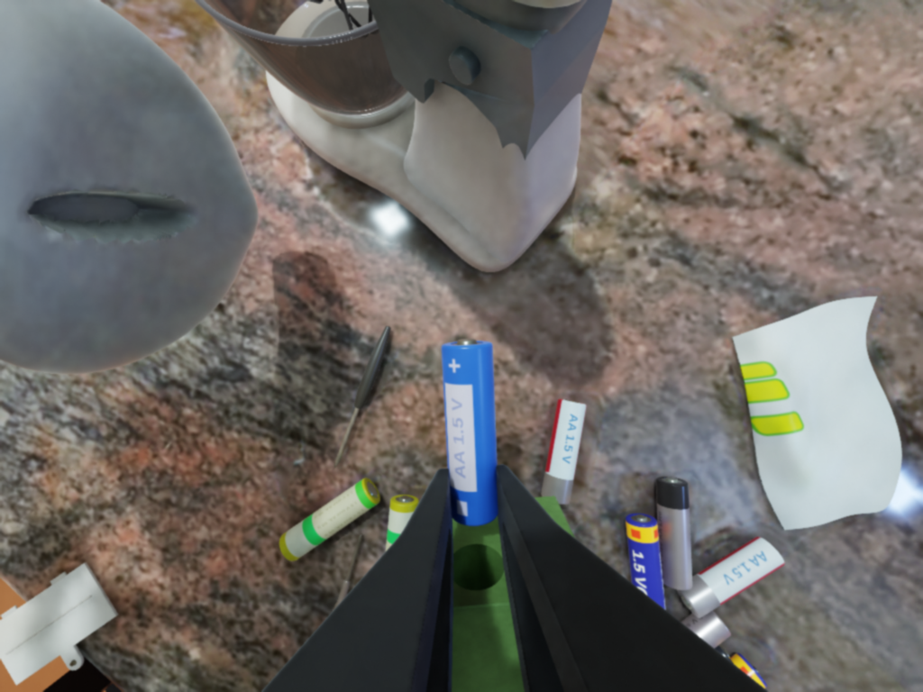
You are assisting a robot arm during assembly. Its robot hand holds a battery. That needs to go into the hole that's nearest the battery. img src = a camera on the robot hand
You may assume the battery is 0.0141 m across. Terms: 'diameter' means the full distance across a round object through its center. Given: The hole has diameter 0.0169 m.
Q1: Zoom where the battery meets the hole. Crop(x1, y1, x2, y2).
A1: crop(320, 310, 640, 630)
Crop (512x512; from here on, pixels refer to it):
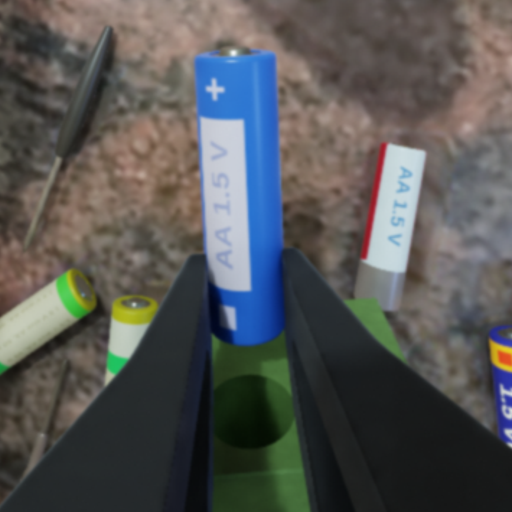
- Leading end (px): [247, 326]
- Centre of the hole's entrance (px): [249, 409]
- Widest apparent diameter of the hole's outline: 90 px
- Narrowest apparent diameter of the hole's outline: 74 px
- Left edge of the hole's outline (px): [204, 411]
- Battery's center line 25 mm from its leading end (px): [241, 191]
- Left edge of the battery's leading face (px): [208, 327]
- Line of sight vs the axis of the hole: 45°
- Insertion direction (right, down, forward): [0.05, 0.97, 0.23]
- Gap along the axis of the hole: 18.5 mm
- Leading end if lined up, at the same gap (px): [245, 324]
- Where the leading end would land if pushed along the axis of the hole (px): [251, 411]
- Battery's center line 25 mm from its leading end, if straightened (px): [240, 199]

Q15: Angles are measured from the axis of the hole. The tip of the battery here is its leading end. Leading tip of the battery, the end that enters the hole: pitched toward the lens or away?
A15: Toward the lens

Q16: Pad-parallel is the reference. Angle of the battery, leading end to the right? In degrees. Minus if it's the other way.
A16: -1
